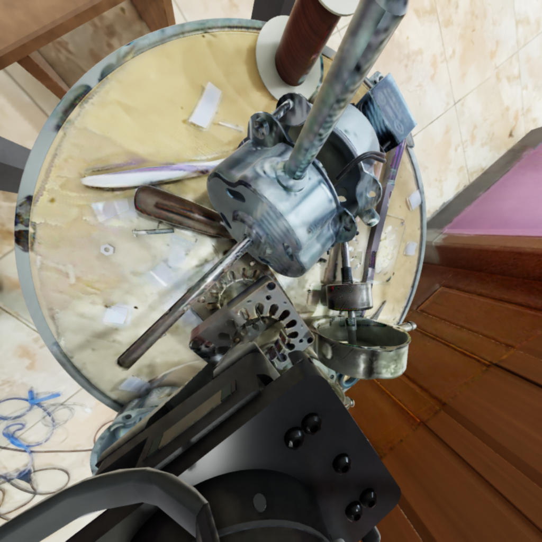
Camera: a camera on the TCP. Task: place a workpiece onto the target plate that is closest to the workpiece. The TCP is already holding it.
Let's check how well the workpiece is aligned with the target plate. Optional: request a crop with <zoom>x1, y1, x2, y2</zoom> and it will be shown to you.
<zoom>170, 210, 410, 450</zoom>
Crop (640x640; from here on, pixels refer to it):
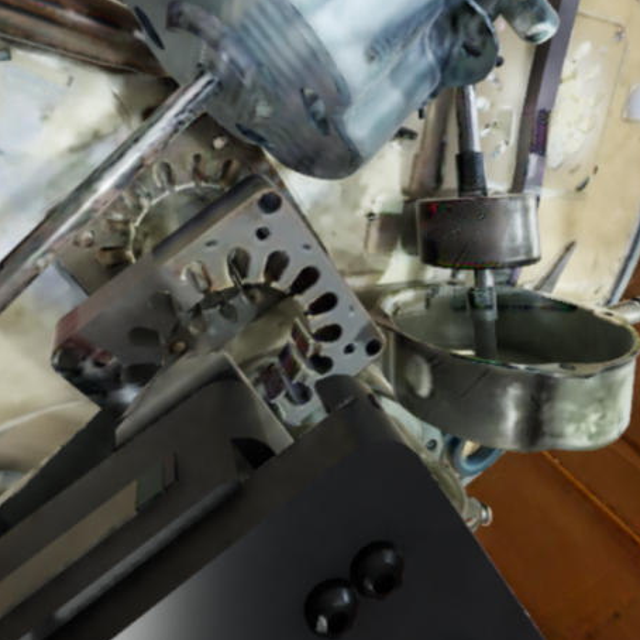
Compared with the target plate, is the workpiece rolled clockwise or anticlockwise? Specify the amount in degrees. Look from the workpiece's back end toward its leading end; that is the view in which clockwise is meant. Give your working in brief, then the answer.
Across its leading end, its midline runs from x=131, y=404 to x=322, y=253
Matched to the target plate, that would run from x=127, y=400 to x=324, y=257
So it's rolled about 3° anticlockwise
Answer: anticlockwise, 3°
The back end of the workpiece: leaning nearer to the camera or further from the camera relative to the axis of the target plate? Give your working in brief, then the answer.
If it were straight, the workpiece would be seen about 33° from end-on
It's seen about 38° from end-on
Its back end leans 38 - 33 = 5° further from the camera, so its leading end points nearer to the camera
Answer: further
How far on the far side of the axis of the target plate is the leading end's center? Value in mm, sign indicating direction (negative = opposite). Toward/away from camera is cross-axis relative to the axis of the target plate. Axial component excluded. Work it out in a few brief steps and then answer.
Leading end at x=228, y=327, target plate at x=198, y=248
Gap along the axis ≈ 21.2 mm
Pushed straight on, it lands at x=215, y=296
Its miss has a component of 50.4 px further from the camera
Scale that way ≈ 2.62 px/mm
Offset = 50.4 / 2.62 = 19.2 mm
Answer: 19.2
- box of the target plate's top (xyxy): [28, 94, 336, 388]
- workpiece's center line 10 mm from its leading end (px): x=236, y=347
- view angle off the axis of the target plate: 24°
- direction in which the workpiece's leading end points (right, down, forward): [-0.32, -0.29, 0.90]
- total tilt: 5°
